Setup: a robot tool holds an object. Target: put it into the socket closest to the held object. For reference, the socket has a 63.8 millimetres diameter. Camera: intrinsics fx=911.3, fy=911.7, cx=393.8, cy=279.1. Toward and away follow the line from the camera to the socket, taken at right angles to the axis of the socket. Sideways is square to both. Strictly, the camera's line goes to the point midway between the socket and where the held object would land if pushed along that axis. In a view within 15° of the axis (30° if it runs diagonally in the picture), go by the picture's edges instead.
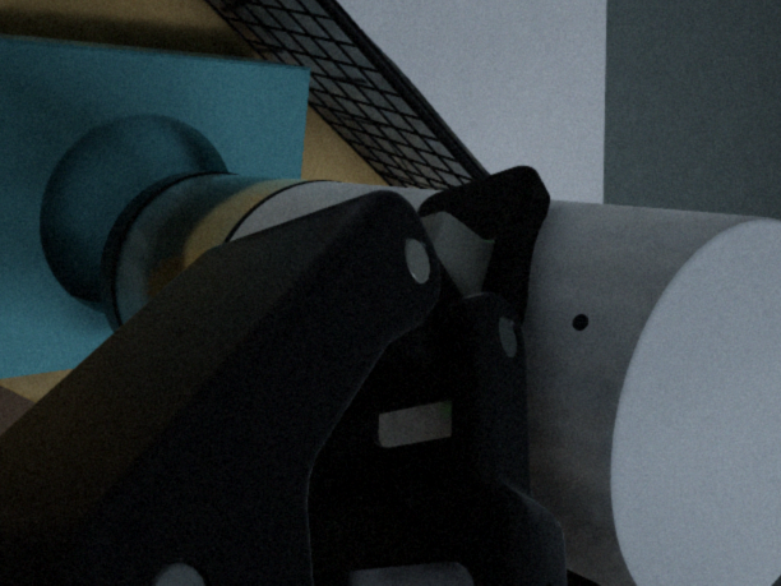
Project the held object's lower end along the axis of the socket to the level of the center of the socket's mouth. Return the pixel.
(160, 253)
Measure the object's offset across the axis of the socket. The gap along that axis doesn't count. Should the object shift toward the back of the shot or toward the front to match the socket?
Toward the front
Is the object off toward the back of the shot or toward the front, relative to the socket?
Toward the back
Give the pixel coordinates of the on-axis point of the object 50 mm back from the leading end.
(284, 297)
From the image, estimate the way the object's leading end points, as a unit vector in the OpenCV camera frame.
[-0.59, -0.12, 0.80]
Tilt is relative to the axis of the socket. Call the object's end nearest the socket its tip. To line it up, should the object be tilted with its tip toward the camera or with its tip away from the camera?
Tilt it 8° with its tip toward the camera.
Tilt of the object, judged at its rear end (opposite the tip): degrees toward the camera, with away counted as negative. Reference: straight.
8°
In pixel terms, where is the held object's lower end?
(200, 274)
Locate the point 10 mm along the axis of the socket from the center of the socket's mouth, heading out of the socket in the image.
(158, 224)
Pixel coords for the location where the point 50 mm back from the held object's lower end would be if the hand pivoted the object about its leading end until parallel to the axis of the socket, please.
(296, 325)
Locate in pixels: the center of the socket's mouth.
(143, 217)
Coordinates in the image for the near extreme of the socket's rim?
(52, 170)
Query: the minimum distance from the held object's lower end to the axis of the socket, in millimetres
13 mm
